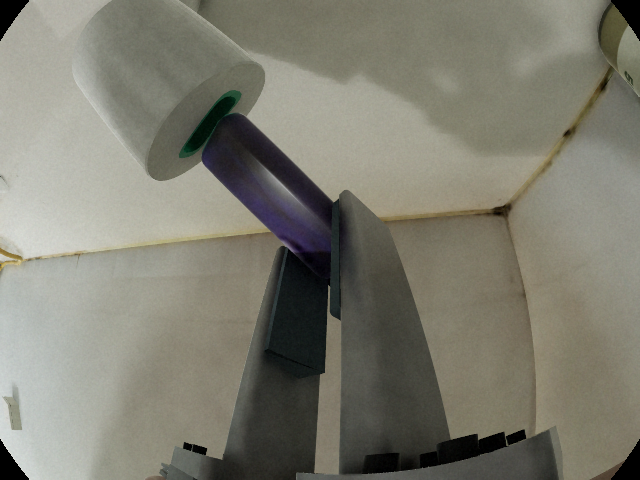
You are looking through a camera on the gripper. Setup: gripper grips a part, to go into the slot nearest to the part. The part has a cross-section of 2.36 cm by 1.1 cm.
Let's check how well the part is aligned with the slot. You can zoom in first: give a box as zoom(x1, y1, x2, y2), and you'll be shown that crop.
zoom(110, 40, 360, 290)
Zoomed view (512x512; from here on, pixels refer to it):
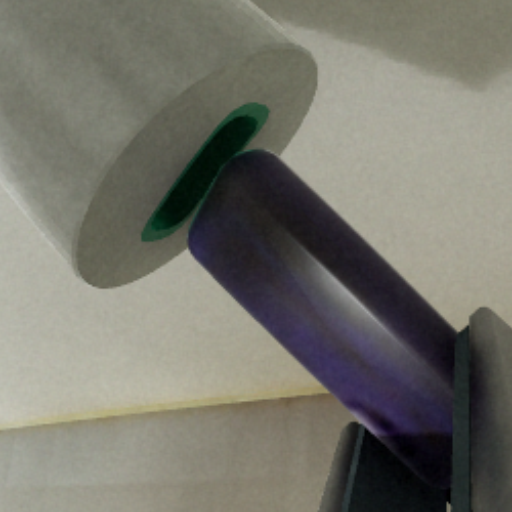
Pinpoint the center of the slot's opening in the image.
[203, 174]
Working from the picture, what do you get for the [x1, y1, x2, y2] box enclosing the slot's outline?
[152, 115, 257, 230]
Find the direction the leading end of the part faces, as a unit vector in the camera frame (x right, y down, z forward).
[-0.70, -0.69, -0.20]
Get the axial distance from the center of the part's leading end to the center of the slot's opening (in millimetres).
2.2 mm
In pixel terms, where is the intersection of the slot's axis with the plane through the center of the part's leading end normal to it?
[211, 183]
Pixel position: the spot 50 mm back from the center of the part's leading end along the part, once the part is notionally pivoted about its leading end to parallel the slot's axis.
[421, 398]
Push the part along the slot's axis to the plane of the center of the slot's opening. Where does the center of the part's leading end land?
[206, 182]
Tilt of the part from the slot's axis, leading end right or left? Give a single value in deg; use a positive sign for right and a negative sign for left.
-1
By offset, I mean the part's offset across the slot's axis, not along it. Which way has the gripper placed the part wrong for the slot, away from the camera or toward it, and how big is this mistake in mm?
Away from the camera, 3.7 mm.
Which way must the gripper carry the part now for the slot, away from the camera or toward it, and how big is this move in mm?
Toward the camera, 3.7 mm.
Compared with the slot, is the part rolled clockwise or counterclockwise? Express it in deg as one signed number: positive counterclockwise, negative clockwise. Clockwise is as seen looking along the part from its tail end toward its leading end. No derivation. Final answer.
18
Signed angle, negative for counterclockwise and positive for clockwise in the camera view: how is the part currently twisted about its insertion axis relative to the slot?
-18°
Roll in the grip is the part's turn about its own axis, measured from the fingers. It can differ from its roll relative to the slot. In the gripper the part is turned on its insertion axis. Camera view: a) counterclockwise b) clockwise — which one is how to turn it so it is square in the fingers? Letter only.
b
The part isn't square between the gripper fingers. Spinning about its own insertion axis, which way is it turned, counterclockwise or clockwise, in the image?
counterclockwise
